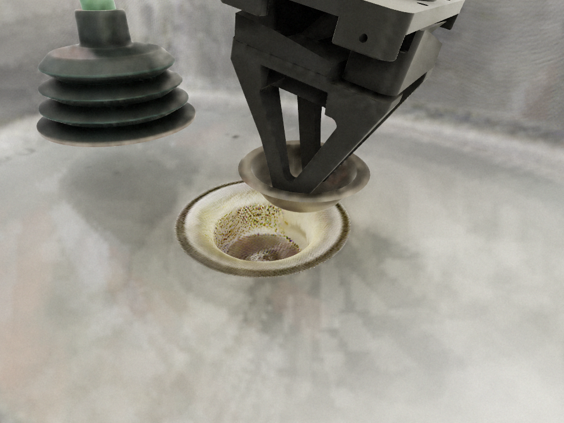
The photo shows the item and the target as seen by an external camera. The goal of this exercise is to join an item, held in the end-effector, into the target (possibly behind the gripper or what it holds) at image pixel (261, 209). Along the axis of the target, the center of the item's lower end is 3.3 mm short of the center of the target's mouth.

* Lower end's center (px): (301, 193)
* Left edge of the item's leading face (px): (264, 192)
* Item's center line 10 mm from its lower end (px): (302, 178)
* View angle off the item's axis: 58.7 deg
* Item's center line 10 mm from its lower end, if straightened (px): (302, 178)
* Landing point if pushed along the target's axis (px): (301, 198)
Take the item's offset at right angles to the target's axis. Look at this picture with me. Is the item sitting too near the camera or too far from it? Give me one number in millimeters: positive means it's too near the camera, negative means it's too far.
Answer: -12 mm
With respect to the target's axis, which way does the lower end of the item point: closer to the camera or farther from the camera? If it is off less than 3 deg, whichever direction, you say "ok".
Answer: ok
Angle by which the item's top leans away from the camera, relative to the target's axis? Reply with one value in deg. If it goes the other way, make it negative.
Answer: -1.3
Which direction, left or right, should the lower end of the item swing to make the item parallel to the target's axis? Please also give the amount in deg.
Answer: 1.4 deg right
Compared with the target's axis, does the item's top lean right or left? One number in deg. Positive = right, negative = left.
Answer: 1.4
